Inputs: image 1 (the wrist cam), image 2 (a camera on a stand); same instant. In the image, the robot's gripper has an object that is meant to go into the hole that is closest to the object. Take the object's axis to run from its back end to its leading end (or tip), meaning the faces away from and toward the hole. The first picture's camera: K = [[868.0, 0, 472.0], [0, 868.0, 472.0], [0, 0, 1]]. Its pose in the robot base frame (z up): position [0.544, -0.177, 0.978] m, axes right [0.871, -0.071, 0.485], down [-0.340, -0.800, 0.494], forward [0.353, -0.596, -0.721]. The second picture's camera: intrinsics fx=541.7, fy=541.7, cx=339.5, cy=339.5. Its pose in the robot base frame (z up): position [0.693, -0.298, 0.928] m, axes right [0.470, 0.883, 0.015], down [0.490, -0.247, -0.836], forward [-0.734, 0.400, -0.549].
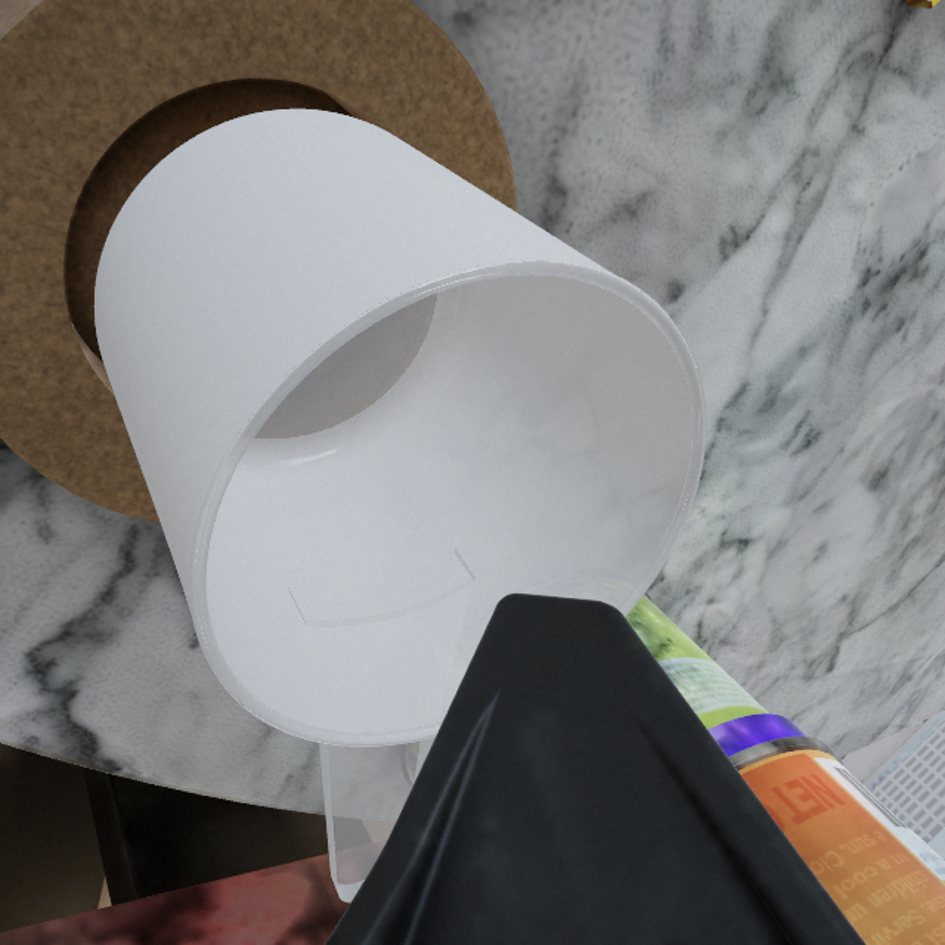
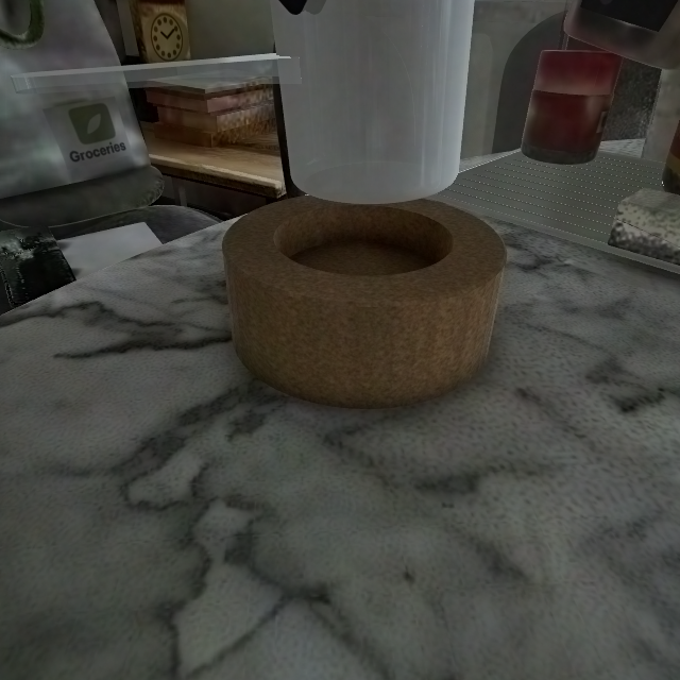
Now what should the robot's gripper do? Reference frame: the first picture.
Tilt the object's back end 2 deg right and 2 deg up in the image, pivoting on its leading end. Move the object 3 mm down in the image. Then push it straight in.
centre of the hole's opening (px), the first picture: (269, 282)
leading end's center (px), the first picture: (293, 301)
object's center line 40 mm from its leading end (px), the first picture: (436, 486)
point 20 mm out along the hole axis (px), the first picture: (324, 340)
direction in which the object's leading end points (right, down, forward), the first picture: [-0.45, -0.54, 0.71]
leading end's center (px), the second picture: (374, 180)
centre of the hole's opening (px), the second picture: (363, 235)
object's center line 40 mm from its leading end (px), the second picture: (373, 7)
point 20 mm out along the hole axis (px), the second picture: (366, 163)
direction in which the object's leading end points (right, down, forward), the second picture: [0.04, 0.84, 0.54]
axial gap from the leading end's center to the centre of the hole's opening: 15 mm
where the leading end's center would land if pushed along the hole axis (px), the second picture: (371, 232)
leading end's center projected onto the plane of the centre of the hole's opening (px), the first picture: (255, 261)
